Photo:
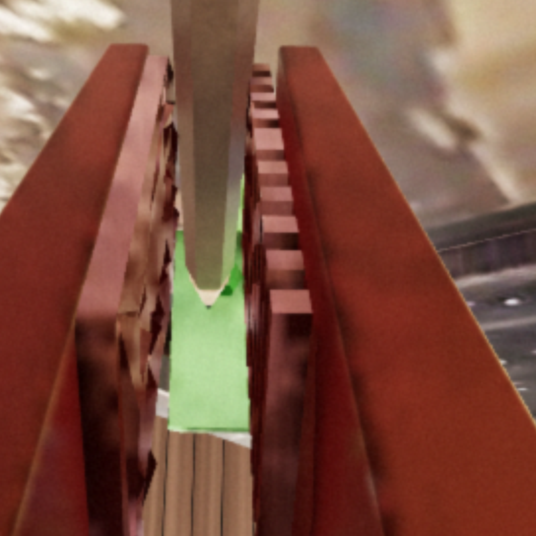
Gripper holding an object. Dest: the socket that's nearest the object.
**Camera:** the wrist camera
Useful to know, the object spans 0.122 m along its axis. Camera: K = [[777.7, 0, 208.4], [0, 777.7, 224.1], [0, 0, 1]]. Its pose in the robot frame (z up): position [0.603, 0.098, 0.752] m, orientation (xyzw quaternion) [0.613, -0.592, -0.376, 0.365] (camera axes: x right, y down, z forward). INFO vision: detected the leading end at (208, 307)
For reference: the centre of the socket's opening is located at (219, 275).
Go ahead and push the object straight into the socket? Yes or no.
No. Tilt the object's back end 9° down in the image, pivoting on its leading end. Move the object 1.8 mm right and 5.7 mm up in the image. Then guide it straight in.
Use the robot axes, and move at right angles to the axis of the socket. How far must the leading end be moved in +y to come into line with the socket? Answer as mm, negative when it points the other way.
-1.7
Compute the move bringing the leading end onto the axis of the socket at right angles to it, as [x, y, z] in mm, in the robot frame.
[1.2, -1.7, -5.6]
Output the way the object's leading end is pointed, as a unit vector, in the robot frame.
[-1.00, -0.01, -0.03]
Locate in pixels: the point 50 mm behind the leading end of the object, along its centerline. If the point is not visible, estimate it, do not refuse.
(211, 162)
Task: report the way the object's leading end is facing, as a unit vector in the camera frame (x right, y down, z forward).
[-0.01, 0.42, 0.91]
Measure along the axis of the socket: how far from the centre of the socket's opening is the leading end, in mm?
Hard to tell when looking along the axis: about 0 to 8 mm. A side view would settle it.
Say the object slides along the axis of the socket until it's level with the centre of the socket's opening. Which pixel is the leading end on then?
(208, 308)
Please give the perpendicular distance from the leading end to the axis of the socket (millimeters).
6.0 mm
